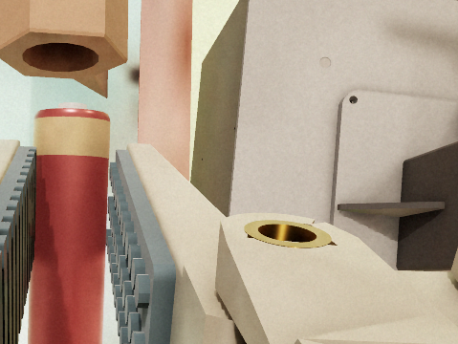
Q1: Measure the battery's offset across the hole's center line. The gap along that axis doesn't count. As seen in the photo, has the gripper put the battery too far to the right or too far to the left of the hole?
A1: It has put it too far to the right.
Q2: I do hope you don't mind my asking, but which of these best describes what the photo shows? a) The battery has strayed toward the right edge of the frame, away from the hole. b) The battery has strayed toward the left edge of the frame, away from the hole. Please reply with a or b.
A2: a
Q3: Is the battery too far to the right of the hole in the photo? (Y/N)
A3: Y
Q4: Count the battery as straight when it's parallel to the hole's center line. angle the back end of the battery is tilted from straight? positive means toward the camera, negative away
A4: -8°
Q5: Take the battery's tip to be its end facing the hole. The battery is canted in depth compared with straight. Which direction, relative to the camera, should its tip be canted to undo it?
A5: Away from the camera
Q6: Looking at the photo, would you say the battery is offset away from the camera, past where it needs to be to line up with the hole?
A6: No
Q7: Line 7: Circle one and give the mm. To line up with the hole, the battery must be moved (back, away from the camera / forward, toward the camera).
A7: Back, away from the camera, 5.4 mm
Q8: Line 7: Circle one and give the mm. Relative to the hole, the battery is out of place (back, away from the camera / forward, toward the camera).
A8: Forward, toward the camera, 5.4 mm
